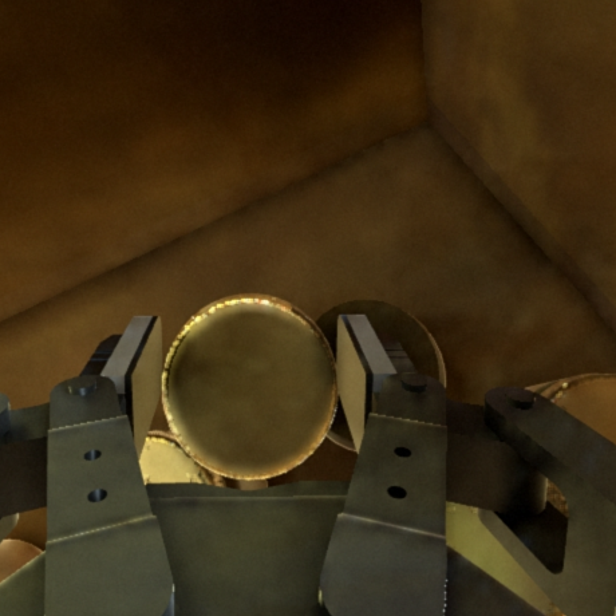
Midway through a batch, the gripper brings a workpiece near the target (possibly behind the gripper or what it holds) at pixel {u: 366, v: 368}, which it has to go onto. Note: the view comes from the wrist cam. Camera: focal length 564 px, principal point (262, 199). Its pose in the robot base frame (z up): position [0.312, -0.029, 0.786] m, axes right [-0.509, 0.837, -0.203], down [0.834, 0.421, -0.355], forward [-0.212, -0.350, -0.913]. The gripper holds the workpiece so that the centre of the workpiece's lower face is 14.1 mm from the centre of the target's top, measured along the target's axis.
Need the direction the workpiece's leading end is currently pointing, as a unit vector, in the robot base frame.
[-0.07, -0.29, -0.95]

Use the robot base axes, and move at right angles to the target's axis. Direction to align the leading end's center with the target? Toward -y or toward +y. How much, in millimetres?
+y, 27 mm

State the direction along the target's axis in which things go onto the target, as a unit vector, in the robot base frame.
[0.00, 0.00, -1.00]

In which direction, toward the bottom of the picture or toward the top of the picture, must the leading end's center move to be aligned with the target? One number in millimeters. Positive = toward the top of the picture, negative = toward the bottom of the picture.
4

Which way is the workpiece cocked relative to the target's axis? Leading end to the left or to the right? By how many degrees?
left, 12°

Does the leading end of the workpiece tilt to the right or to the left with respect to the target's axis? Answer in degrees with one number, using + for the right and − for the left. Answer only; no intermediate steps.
-12

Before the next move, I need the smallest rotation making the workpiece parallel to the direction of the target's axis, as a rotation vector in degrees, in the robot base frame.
[17, -4, 0]

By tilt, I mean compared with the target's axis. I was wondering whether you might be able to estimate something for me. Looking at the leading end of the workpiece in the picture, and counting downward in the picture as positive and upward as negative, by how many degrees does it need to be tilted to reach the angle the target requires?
+12°

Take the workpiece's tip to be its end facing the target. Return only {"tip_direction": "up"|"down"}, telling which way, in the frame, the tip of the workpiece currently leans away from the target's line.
{"tip_direction": "up"}
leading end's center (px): (250, 380)
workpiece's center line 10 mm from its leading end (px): (250, 386)
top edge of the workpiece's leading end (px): (251, 293)
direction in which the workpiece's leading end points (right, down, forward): [-0.01, 0.16, 0.99]
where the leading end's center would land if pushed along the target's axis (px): (260, 383)
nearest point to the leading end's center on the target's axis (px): (365, 364)
